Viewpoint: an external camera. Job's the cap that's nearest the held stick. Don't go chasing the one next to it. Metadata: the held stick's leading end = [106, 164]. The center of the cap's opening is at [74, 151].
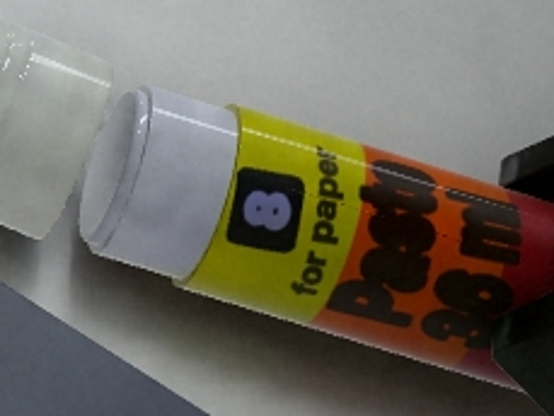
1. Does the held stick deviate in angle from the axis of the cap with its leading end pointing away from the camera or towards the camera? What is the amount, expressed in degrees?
4.1 degrees towards
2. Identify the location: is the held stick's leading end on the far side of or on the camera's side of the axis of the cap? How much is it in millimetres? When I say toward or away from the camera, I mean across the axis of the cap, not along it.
Hard to tell from this view: probably between 4 mm to the camera's side and 7 mm to the far side. A closer look or another angle would help.
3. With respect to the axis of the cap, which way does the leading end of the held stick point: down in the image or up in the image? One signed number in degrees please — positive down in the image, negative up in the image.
5.5
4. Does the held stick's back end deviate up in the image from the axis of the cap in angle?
yes
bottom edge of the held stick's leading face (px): [82, 241]
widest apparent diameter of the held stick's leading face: 161 px
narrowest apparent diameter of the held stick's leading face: 36 px
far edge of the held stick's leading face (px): [89, 158]
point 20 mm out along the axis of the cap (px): [195, 202]
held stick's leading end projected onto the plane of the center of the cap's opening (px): [74, 151]
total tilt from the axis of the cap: 6.8 degrees
